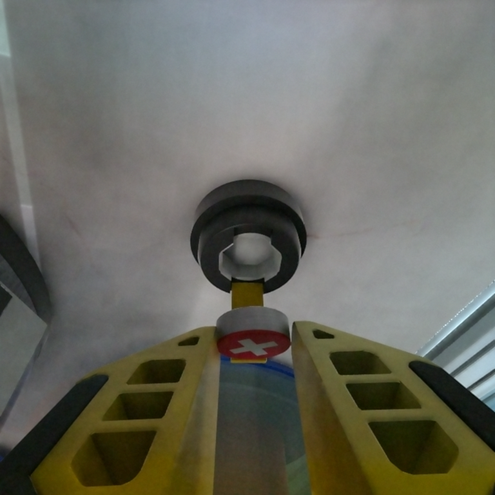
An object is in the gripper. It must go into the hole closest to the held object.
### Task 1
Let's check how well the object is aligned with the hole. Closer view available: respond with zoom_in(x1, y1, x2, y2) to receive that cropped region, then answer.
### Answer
zoom_in(130, 180, 360, 410)
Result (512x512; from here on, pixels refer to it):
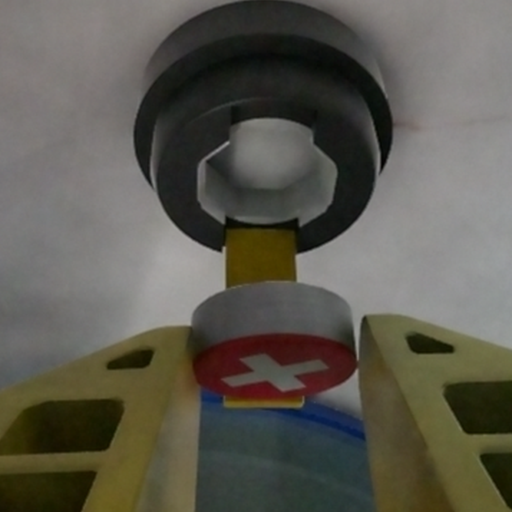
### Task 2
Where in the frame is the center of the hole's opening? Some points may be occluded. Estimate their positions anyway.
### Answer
(267, 179)
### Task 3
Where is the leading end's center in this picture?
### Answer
(271, 316)
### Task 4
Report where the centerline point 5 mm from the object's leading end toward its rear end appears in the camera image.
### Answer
(273, 351)
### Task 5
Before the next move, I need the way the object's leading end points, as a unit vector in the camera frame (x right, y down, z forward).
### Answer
[-0.04, -0.80, 0.59]
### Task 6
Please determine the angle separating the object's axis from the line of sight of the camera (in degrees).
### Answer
66
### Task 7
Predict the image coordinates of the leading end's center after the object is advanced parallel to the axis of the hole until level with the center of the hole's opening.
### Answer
(260, 138)
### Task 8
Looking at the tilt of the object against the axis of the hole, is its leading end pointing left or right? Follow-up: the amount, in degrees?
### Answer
1° right
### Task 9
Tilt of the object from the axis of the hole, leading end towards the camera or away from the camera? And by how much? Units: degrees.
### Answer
13° towards
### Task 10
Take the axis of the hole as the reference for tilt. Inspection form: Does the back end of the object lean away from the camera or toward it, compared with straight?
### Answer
The back end leans 13° away from the camera.
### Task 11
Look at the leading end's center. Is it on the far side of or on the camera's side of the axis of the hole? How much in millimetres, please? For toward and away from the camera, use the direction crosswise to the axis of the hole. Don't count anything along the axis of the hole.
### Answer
9.8 mm to the camera's side
